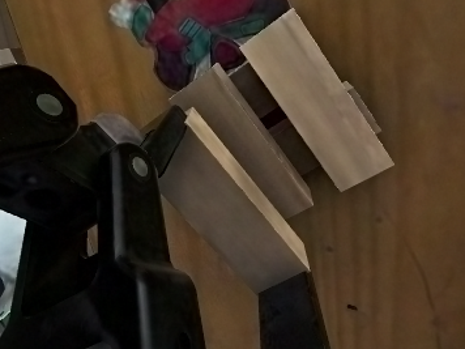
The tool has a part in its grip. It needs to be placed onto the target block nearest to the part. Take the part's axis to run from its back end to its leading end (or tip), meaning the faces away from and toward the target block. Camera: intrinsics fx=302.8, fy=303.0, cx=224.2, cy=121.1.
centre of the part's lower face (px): (227, 195)
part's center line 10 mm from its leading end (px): (226, 211)
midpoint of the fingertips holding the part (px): (230, 191)
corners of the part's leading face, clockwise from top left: (142, 141), (192, 106), (303, 243), (255, 267)
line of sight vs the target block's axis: 25°
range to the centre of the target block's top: 13.2 cm
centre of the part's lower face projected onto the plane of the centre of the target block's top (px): (232, 177)
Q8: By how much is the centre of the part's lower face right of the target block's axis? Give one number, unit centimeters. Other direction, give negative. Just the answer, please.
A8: -0.17
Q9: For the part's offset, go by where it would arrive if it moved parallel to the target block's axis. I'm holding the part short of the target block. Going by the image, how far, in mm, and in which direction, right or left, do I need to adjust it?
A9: 1.7 mm, right
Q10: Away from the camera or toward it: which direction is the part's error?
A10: Away from the camera.
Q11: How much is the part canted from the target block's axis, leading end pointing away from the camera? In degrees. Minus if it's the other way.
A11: -3
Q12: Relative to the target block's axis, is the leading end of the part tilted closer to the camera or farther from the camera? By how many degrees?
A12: 3° closer
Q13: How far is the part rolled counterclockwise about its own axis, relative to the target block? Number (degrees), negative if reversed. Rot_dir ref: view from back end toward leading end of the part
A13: 0
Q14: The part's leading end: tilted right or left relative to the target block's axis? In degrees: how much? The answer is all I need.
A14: 6° left
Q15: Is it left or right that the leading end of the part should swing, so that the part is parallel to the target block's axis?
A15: right
